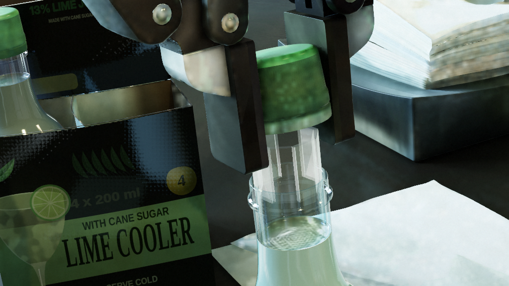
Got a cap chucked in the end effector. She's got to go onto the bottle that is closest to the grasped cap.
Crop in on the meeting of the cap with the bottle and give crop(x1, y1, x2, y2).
crop(200, 30, 350, 180)
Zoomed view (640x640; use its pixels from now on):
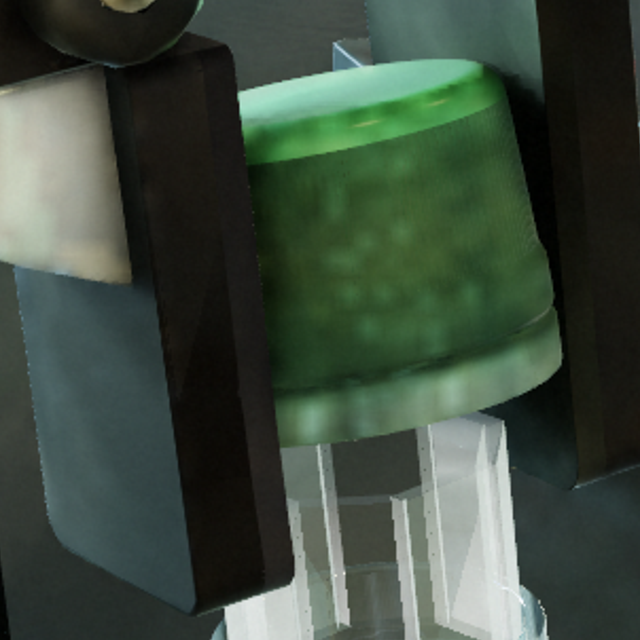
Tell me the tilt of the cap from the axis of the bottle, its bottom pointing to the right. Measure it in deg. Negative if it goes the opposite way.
5
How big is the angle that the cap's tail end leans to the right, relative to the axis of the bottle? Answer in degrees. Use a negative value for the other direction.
-5
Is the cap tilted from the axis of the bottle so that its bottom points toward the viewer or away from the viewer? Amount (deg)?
9° toward
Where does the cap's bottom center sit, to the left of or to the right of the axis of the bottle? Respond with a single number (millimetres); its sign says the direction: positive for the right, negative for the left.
1.5
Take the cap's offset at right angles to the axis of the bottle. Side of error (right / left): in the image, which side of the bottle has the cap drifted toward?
Right
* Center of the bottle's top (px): (357, 450)
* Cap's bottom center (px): (374, 396)
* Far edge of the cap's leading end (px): (372, 358)
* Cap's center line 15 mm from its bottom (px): (332, 178)
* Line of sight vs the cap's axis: 78°
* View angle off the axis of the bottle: 69°
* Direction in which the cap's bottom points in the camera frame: [0.19, 0.96, 0.22]
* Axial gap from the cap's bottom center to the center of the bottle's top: 4.1 mm
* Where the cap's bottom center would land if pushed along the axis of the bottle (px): (380, 453)
